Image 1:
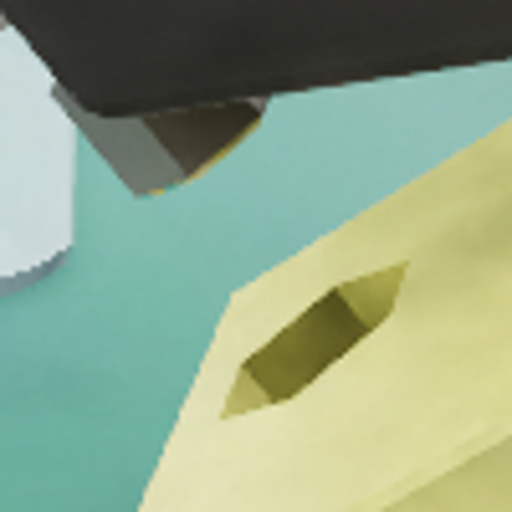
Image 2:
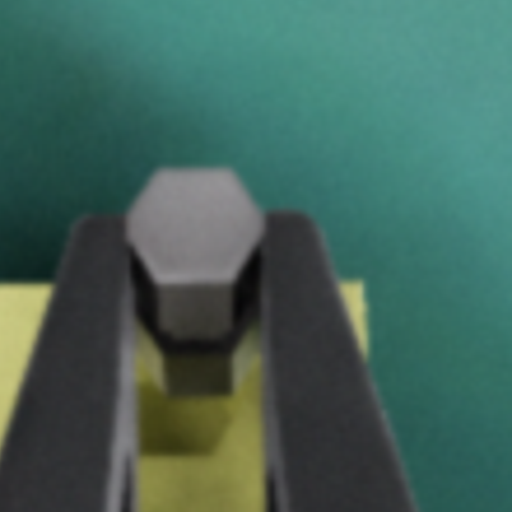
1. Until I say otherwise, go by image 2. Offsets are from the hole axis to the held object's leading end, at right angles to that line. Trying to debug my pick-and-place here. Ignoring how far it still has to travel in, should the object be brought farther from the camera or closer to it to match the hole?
Farther

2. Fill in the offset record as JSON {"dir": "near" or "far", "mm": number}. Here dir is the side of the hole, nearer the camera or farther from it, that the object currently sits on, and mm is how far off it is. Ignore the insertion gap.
{"dir": "near", "mm": 2}

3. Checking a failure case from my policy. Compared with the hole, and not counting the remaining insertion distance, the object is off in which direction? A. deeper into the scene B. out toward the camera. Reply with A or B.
B

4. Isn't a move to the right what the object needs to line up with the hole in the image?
No

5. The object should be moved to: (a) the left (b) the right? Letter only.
a
